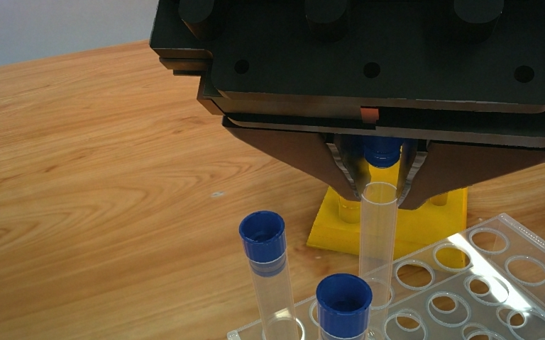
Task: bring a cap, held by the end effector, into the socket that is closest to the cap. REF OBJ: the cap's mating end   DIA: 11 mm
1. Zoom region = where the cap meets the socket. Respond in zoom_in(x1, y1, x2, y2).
zoom_in(320, 120, 430, 230)
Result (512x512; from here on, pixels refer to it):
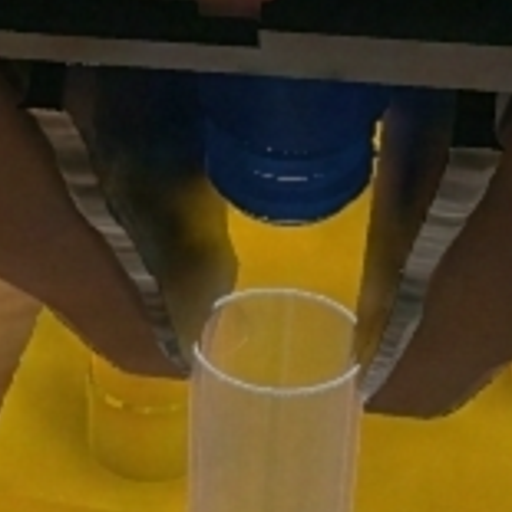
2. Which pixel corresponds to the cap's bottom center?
[288, 177]
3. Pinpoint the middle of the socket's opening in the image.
[279, 339]
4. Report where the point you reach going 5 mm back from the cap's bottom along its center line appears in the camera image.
[291, 124]
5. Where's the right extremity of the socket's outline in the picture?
[364, 344]
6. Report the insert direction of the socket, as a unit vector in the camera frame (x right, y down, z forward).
[0.09, 0.82, 0.57]
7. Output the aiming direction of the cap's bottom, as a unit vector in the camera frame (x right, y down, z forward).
[0.14, 0.69, 0.71]
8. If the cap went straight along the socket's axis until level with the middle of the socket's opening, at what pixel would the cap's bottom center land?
[281, 313]
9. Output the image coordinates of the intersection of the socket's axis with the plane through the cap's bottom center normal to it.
[286, 202]
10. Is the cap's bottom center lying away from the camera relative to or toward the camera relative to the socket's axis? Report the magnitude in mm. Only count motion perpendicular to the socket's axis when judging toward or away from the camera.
3.1 mm away
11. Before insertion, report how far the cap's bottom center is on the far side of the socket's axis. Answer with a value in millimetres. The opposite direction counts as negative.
3.1
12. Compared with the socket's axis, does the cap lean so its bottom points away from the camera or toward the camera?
Away
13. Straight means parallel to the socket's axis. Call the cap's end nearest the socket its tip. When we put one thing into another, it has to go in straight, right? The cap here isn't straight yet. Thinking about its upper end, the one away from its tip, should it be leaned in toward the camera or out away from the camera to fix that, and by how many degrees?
Out away from the camera, 11.6 degrees.
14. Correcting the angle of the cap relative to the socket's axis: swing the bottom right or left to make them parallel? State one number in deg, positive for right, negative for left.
-0.1
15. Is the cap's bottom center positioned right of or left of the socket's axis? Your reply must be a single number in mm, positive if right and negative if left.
0.1
